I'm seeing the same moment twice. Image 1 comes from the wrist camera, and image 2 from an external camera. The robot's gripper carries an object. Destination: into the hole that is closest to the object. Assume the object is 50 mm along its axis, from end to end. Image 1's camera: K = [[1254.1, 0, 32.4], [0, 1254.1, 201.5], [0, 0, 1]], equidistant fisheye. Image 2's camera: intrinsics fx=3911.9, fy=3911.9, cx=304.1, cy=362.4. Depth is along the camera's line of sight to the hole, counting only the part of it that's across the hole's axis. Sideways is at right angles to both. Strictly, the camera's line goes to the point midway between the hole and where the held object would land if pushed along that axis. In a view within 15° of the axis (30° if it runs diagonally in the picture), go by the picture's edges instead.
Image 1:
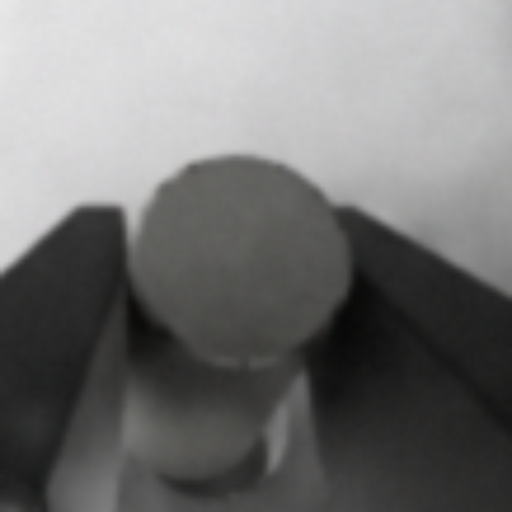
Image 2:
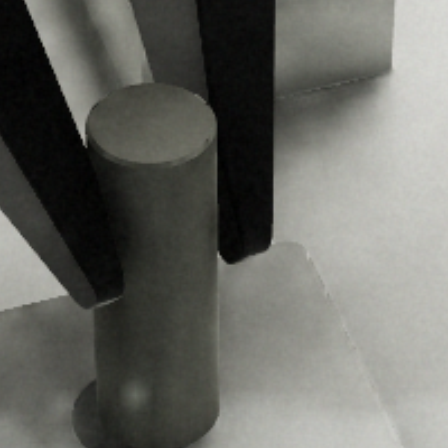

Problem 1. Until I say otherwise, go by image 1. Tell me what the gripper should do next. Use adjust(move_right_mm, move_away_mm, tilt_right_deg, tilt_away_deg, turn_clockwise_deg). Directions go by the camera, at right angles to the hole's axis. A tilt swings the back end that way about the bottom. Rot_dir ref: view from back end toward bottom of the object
adjust(2.9, -0.3, -1, 5, 0)
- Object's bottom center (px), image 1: (189, 408)
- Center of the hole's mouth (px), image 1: (212, 422)
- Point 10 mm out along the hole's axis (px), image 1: (223, 394)
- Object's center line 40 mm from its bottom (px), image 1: (227, 297)
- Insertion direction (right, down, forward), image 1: [0.02, 0.45, 0.89]
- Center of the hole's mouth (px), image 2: (136, 416)
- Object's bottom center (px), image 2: (158, 409)
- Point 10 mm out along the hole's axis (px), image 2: (135, 366)
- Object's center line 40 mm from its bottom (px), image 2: (152, 181)
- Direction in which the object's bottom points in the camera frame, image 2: [-0.01, 0.72, 0.69]
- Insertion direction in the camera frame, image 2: [-0.02, 0.66, 0.75]
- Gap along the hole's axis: 1.3 mm
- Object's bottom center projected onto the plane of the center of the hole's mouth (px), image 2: (158, 416)
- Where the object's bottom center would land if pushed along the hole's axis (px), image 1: (187, 411)
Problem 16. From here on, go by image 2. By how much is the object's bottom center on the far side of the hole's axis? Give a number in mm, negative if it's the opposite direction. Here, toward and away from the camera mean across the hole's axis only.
-0.1
